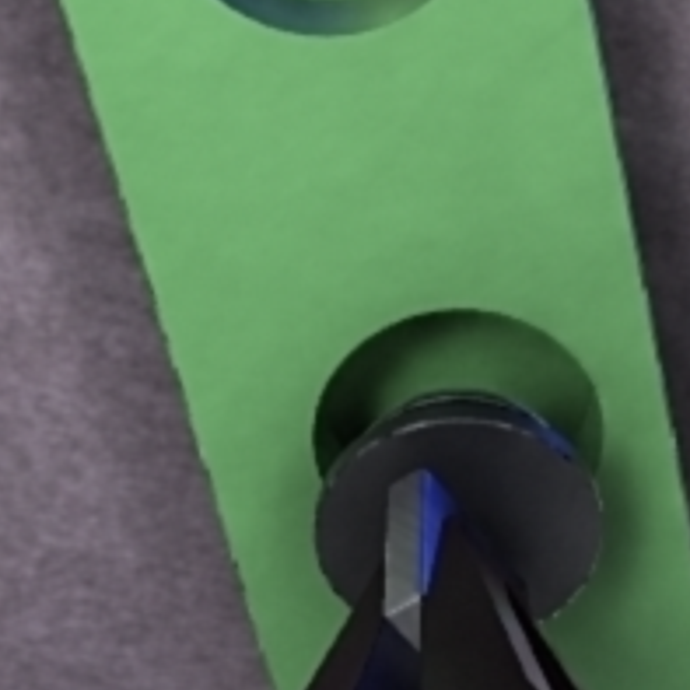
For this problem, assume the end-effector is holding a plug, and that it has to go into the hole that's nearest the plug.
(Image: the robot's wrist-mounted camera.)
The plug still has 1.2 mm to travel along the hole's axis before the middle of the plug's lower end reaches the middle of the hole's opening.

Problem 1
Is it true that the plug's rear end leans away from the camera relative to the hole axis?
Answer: Yes
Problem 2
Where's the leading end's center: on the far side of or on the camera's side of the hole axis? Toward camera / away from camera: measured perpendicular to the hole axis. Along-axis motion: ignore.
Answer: Far side
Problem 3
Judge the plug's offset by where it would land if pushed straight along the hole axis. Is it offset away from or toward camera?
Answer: Away
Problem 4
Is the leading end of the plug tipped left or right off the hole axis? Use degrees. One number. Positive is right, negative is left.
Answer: 0
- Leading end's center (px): [457, 465]
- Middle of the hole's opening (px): [459, 438]
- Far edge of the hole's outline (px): [462, 561]
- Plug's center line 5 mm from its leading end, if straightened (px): [458, 490]
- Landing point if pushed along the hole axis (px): [457, 458]
